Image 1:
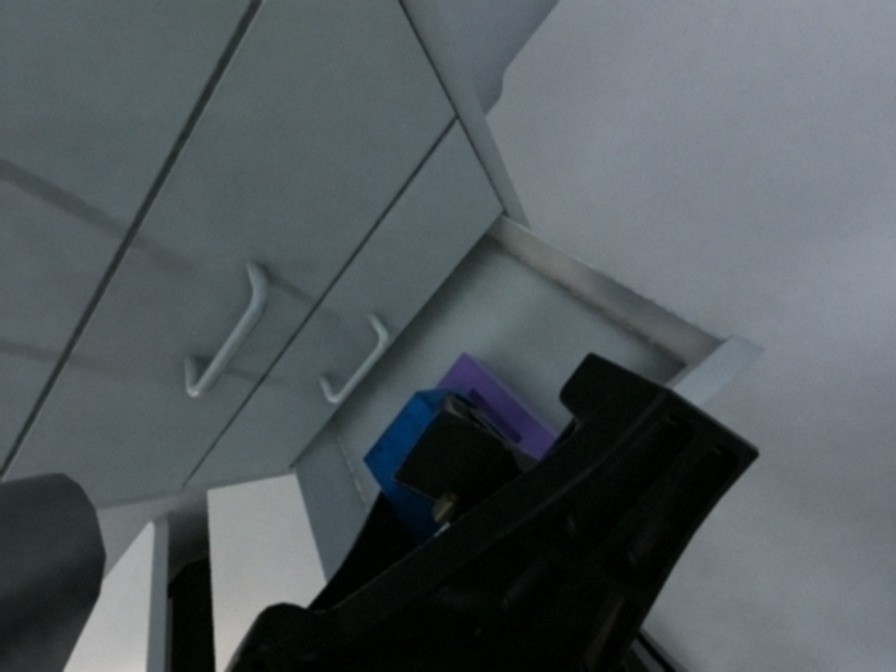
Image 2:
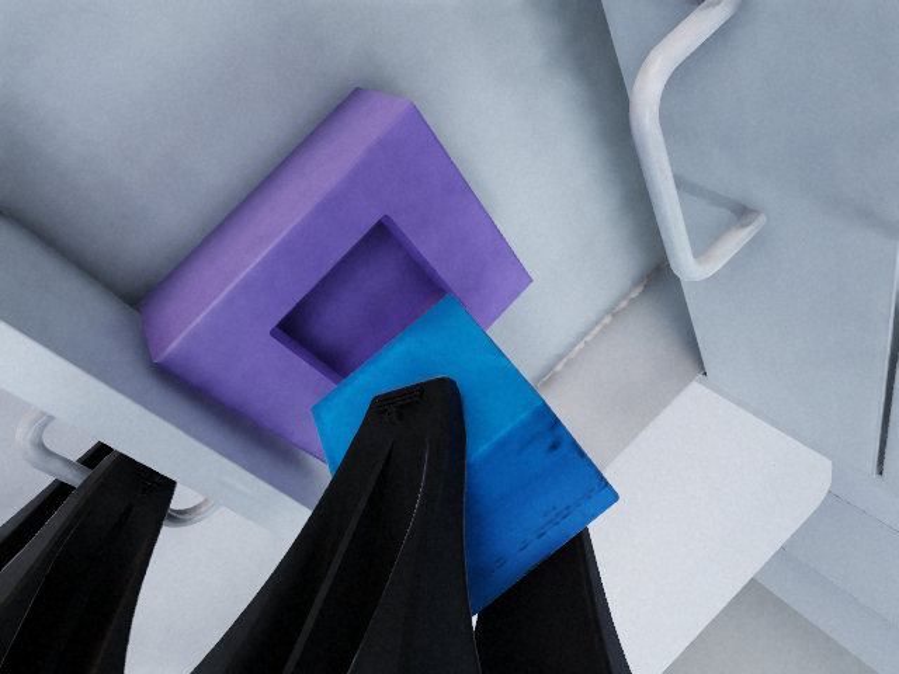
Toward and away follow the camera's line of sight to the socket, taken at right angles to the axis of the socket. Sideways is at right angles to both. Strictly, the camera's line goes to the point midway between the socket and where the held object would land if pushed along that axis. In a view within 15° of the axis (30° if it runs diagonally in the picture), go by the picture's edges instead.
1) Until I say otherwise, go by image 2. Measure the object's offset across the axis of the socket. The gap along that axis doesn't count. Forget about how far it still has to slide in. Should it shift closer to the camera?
Yes
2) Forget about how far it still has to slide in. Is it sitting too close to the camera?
No
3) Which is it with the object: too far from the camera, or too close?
Too far from the camera, 5 mm.
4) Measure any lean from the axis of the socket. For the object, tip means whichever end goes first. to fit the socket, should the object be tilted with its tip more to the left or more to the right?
left
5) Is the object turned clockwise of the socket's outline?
Yes.
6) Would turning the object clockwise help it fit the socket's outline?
No.
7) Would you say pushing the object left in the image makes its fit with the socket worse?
Yes
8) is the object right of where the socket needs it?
no
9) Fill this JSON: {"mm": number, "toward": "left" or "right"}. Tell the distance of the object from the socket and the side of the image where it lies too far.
{"mm": 6, "toward": "left"}
